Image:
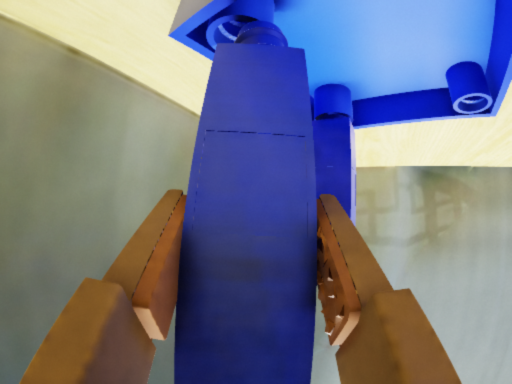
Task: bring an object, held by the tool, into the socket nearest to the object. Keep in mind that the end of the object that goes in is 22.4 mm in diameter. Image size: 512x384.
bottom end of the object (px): (260, 38)
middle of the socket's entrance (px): (239, 38)
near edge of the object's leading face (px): (263, 19)
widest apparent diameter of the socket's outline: 52 px
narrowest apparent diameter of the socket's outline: 33 px
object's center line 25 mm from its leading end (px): (258, 74)
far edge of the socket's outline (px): (238, 53)
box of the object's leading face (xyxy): [237, 19, 283, 54]
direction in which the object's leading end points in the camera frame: [0.05, -0.94, 0.33]
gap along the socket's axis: 4.2 mm
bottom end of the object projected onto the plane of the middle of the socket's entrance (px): (261, 31)
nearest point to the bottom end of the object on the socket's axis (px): (238, 44)
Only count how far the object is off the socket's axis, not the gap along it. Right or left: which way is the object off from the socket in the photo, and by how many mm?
Right, 9.7 mm
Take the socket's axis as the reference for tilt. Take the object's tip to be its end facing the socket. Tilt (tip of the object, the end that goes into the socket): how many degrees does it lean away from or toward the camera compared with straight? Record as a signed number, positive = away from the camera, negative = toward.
12.2°
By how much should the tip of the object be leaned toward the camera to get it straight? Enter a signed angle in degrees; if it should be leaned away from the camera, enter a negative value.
12.2°
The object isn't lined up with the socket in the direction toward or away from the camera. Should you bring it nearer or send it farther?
Farther
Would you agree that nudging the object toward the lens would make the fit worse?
Yes
